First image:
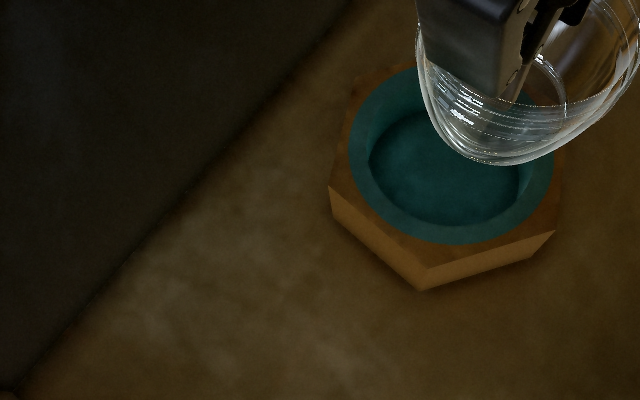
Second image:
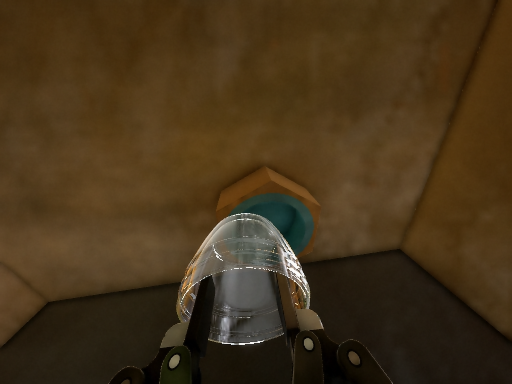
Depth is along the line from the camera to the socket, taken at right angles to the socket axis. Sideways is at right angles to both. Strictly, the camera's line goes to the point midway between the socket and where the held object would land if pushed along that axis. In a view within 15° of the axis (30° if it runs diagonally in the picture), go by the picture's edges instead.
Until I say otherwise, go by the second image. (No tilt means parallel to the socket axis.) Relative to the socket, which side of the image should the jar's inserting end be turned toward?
Left
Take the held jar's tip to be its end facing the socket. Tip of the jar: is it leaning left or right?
Right.
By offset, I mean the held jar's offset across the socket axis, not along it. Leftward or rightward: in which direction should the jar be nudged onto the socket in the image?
Rightward
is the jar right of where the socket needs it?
no
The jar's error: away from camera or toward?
Toward the camera.
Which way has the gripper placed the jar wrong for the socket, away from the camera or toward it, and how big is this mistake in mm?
Toward the camera, 7.9 mm.
